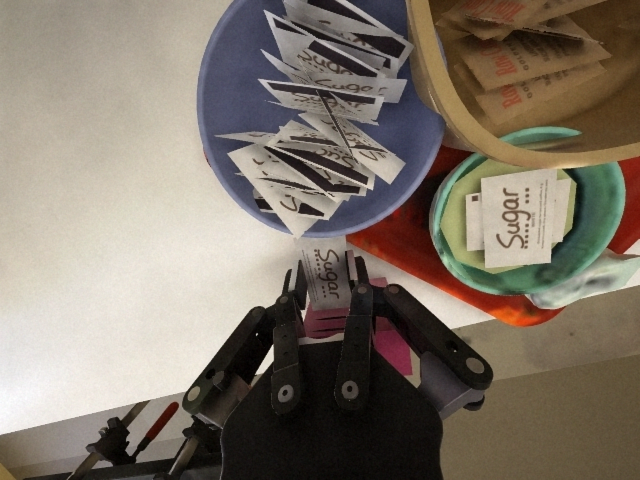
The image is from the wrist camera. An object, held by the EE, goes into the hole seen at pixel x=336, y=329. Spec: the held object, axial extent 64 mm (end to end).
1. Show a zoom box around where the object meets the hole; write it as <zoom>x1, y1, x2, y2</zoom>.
<zoom>290, 210, 430, 350</zoom>
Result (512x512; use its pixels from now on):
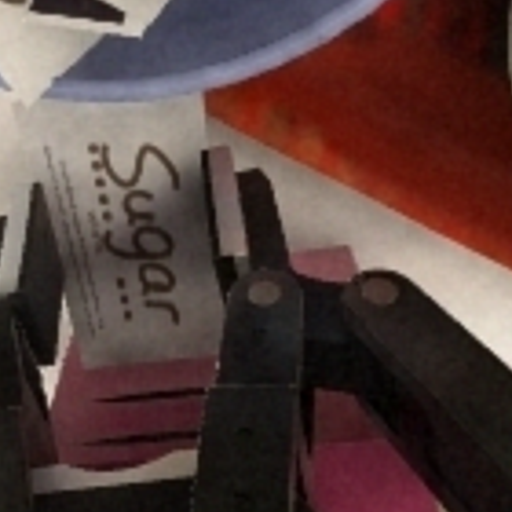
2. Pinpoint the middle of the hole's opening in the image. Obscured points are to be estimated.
(171, 436)
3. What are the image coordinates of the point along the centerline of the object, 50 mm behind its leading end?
(115, 147)
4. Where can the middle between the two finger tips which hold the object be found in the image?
(130, 189)
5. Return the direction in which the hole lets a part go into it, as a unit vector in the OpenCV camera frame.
[0.19, 0.95, 0.23]
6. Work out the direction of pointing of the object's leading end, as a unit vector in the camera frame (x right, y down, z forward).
[0.18, 0.98, 0.11]
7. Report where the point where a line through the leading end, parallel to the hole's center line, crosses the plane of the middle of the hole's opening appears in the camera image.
(156, 372)
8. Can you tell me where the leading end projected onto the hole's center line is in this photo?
(169, 423)
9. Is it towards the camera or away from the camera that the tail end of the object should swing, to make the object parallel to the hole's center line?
Towards
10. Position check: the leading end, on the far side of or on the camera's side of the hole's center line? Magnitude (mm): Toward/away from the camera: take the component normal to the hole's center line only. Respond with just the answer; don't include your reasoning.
Far side, 22.8 mm
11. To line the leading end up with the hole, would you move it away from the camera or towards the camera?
Towards
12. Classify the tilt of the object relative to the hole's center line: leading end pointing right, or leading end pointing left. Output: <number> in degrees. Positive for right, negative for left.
-1
